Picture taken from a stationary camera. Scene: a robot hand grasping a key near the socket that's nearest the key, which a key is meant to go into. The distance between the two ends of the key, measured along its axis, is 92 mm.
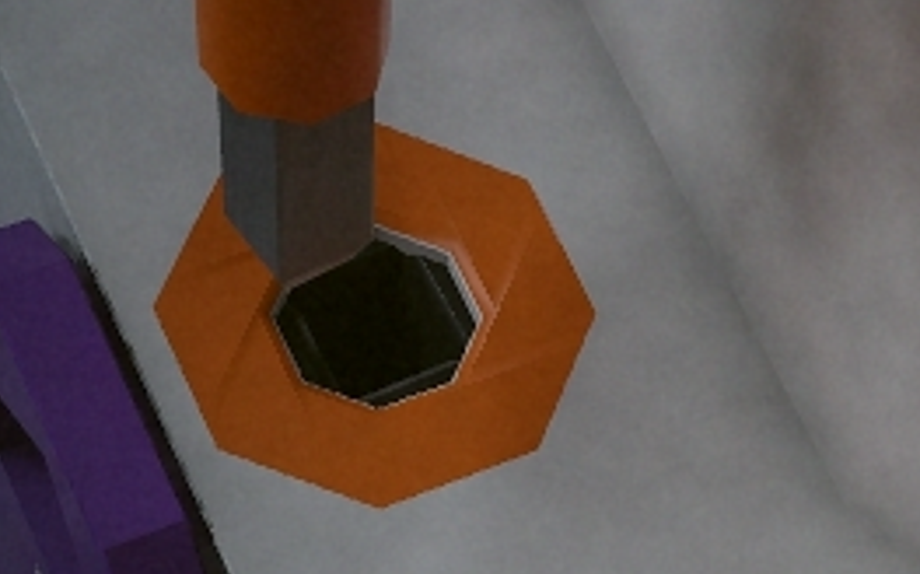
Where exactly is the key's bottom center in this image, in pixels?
(299, 249)
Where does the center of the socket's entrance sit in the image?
(378, 310)
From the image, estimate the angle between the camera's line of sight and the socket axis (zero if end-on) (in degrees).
27
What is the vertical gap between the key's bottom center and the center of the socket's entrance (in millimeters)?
18.2
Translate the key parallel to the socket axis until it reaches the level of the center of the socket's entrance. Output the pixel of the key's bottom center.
(292, 358)
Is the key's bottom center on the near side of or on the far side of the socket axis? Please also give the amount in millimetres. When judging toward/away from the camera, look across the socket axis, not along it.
4.9 mm to the near side
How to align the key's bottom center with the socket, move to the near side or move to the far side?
Far side
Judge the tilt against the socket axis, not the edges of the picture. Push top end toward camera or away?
toward
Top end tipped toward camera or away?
away
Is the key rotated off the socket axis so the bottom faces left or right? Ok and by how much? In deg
3° right
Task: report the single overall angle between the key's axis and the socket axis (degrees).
10
